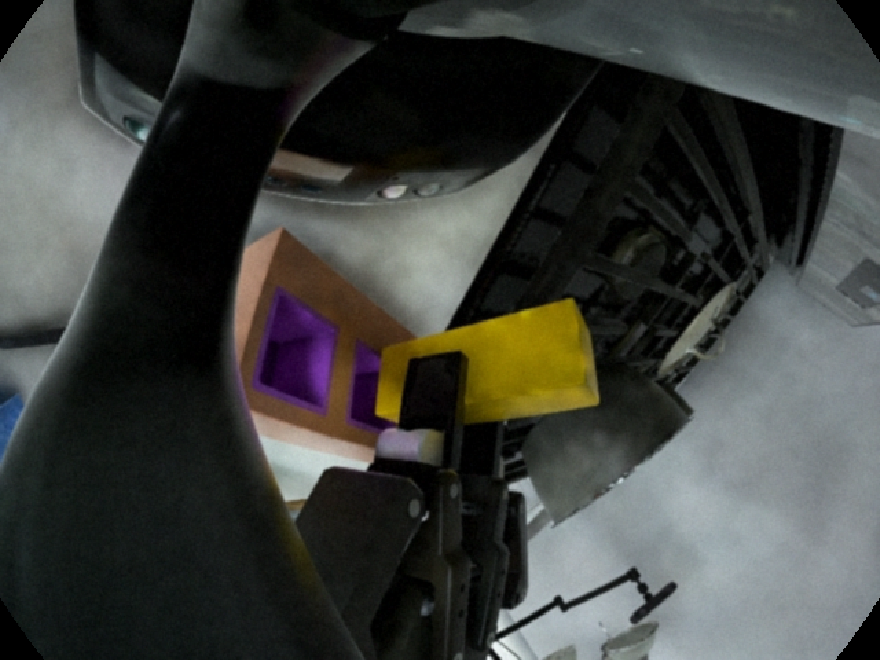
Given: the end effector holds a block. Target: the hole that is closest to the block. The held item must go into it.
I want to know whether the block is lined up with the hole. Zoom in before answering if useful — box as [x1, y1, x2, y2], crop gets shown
[300, 210, 640, 550]
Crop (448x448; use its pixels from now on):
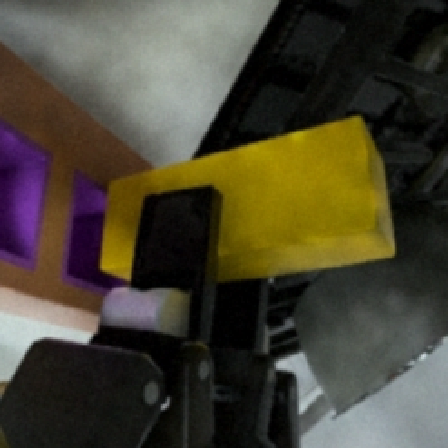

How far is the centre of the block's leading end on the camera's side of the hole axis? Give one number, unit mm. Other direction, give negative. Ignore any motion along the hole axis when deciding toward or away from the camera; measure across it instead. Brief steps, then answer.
Leading end at [130, 237], hole at [100, 238]
Gap along the axis ≈ 7.5 mm
Pushed straight in, it lands at [111, 239]
Its miss has a component of 11.0 px further from the camera
Scale that way ≈ 1.8 px/mm
Offset = 11.0 / 1.8 = 6.1 mm
Answer: -6.1

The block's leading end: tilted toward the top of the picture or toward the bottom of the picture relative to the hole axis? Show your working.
Leading end at [130, 237]
50 mm back along its center line: [277, 210]
If it were straight, that would be at [283, 216]
The difference has a component of 7.1 px toward the top of the picture
At about 3.67 px/mm, that's 7.1 / 3.67 = 1.9 mm
Its rear end leans asin(1.9 / 50) = 2° that way, so its leading end points toward the bottom of the picture
Answer: down

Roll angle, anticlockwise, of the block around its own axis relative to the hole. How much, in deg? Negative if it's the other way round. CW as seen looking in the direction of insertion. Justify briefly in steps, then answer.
Across its leading end, its midline runs from [126, 281] to [134, 195]
Matched to the hole, that would run from [127, 281] to [133, 195]
So it's rolled about 1° clockwise
Answer: -1

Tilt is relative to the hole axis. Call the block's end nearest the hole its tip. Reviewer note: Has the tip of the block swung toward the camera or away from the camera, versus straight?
The tip has swung 6° away from the camera.

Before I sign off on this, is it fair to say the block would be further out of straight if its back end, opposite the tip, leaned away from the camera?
No

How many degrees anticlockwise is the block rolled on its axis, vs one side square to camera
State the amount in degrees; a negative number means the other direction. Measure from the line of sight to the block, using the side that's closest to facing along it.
-23

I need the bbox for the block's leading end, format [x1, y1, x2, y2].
[97, 180, 157, 289]
